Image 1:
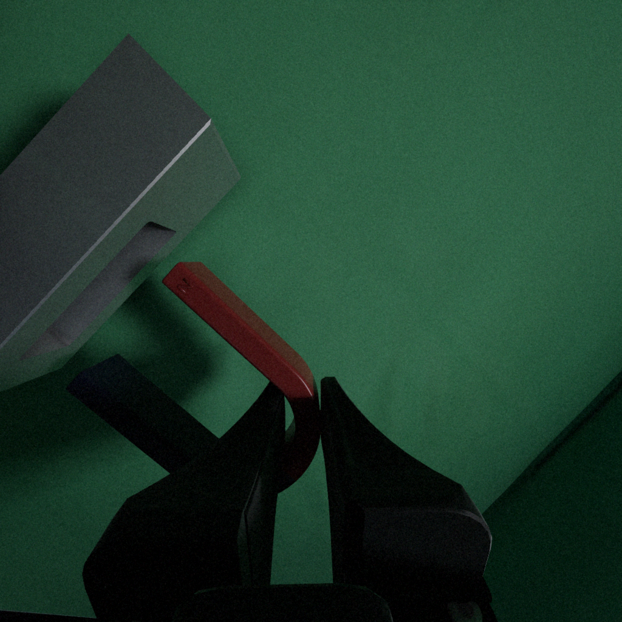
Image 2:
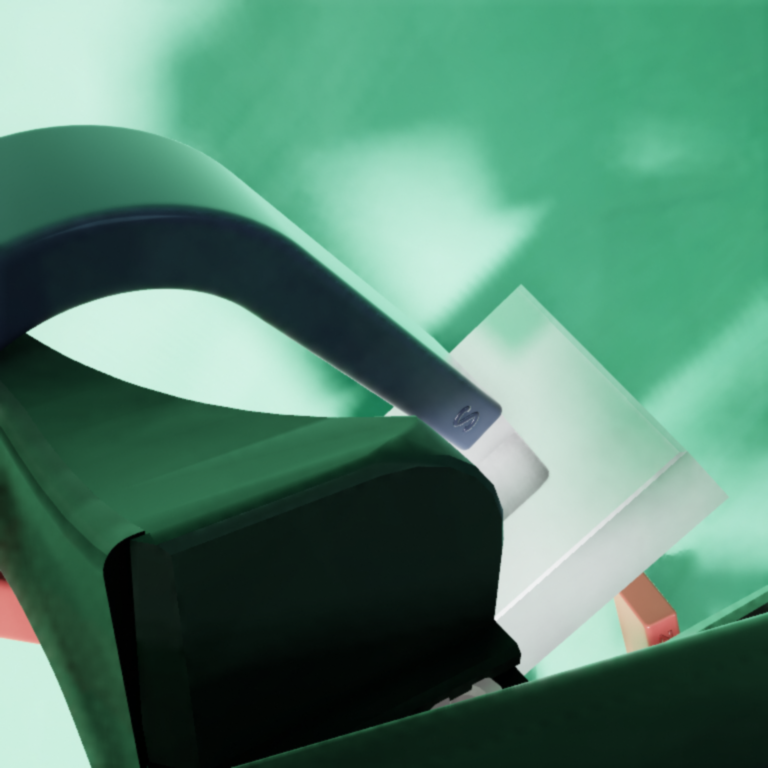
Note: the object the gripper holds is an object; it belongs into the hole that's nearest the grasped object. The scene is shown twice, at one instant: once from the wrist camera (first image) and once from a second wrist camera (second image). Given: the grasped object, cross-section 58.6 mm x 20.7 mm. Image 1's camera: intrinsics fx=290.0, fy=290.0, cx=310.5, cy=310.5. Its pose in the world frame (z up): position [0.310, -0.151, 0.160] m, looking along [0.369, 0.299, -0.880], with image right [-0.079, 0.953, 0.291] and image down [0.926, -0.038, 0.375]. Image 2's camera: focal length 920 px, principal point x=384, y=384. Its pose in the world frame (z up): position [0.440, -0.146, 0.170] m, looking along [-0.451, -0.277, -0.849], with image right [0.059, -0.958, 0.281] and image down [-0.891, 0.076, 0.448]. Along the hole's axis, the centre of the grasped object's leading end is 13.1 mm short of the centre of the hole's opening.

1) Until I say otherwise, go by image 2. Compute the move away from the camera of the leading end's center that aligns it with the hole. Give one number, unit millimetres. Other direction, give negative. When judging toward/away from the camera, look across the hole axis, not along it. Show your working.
Image 2: leading end at x=344, y=507, hole at x=387, y=549
Image 1: leading end at x=136, y=320, hole at x=104, y=290
Let g be the gap along the axis, d the offset away from image 2's camera, and s the offset downward in image 2
s ≈ -3.6 mm
In image 2 it looks 8.8 mm out along the axis: 0.56 g + 0.83 d + 0.02 s = 8.8
In image 1 it looks 13.7 mm out along the axis: 0.94 g + 0.2 d - 0.28 s = 13.7
Solving: g = 13.1 mm, d = 1.8 mm
=> -1.8
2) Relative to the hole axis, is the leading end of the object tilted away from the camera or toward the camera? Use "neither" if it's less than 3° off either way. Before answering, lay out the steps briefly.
If it were straight, the object would be seen about 38° from end-on
It's seen about 38° from end-on
Its back end leans 38 - 38 = 0°
=> neither
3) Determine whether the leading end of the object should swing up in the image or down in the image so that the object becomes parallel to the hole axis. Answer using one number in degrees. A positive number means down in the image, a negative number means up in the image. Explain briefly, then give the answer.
Leading end at x=344, y=507
10 mm back along its center line: x=307, y=490
If it were straight, that would be at x=307, y=490
The difference has a component of 0.4 px up in the image
At about 6.68 px/mm, that's 0.4 / 6.68 = 0.1 mm
Its back end leans asin(0.1 / 10) = 1° that way, so its leading end points down in the image
=> -1
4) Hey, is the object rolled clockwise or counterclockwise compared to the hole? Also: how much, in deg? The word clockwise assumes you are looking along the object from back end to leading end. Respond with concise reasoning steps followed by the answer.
Across its leading end, its midline runs from x=224, y=634 to x=469, y=373
Matched to the hole, that would run from x=219, y=625 to x=477, y=381
So it's rolled about 4° counterclockwise
=> 4° counterclockwise
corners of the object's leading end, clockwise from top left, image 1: x=178, y=260, x=201, y=261, x=103, y=366, x=61, y=388
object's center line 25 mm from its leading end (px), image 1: x=190, y=367
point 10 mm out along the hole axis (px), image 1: x=128, y=311
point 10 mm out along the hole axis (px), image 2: x=354, y=536
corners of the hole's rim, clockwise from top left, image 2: x=243, y=613, x=479, y=388, x=553, y=475, x=292, y=713
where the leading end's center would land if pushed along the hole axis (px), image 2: x=386, y=526
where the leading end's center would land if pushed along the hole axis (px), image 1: x=106, y=294
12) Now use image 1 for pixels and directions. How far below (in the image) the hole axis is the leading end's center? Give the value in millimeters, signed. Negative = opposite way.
0.6
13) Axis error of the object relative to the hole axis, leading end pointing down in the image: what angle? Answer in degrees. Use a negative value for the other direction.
0
